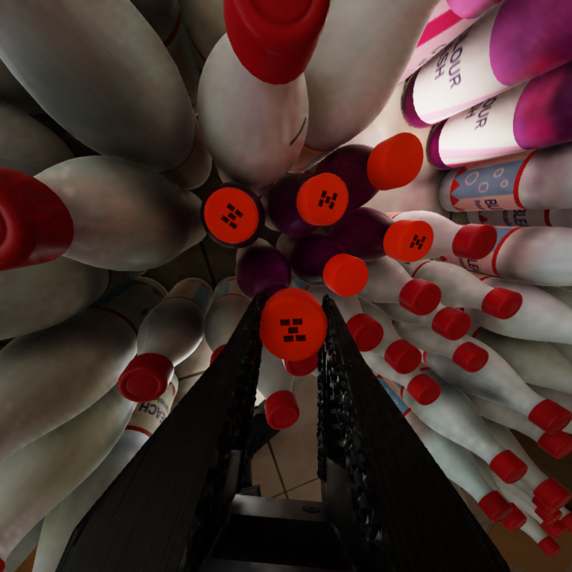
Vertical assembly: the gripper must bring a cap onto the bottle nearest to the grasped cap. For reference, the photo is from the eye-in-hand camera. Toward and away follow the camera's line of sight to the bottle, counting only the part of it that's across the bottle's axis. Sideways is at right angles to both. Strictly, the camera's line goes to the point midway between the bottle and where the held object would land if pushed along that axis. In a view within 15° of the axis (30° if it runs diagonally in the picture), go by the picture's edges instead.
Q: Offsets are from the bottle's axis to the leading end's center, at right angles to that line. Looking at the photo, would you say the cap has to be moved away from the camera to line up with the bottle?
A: Yes

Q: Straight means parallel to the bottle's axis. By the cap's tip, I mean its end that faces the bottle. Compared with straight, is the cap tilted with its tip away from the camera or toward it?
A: It's tilted with its tip away from the camera.

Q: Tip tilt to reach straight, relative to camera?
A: 15° toward the camera.

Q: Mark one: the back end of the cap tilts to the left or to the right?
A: left

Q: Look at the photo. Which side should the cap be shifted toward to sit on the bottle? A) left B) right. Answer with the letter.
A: A

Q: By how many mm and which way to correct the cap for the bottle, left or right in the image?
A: 3.6 mm left

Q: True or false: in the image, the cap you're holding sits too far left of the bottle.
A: False
